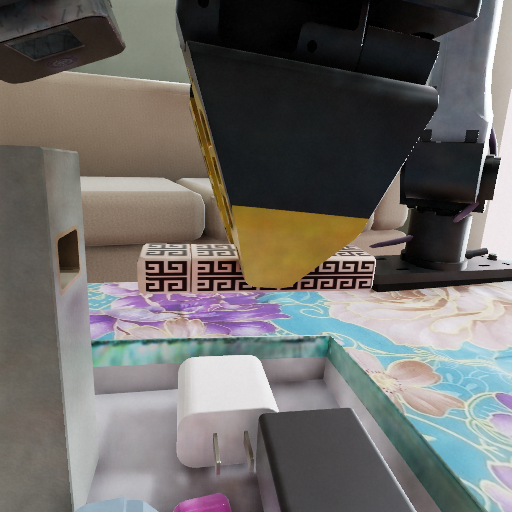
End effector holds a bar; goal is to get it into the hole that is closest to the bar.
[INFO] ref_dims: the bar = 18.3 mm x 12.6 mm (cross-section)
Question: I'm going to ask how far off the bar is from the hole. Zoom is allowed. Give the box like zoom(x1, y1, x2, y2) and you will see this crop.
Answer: zoom(0, 110, 300, 410)
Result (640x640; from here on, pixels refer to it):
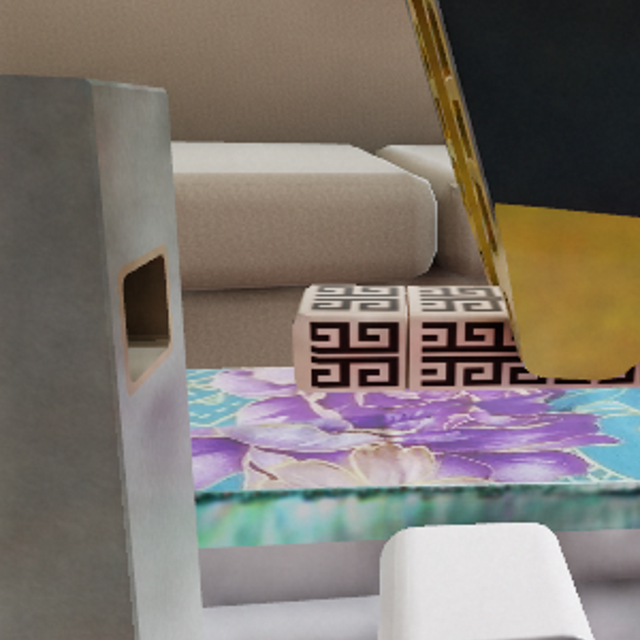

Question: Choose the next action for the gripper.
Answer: Twist the bar 3 degrees clockwise, as seen from its back end. Shift the bar 3 mm toward the top of the picture and 2 mm nearer to the camera. Then slide it straight in.

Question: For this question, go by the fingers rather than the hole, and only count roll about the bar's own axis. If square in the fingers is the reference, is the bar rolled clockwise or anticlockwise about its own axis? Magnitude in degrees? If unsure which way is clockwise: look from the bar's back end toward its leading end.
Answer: 1 degree anticlockwise

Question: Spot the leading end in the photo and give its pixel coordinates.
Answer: [298, 335]

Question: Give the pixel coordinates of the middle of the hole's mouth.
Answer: [148, 314]

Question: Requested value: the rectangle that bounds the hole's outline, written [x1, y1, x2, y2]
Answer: [121, 252, 170, 386]

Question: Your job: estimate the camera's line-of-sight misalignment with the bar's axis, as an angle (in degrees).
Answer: 84

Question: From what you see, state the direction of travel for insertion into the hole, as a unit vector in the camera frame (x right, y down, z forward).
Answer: [-0.98, 0.01, -0.19]

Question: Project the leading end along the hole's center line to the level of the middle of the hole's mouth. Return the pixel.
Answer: [152, 337]
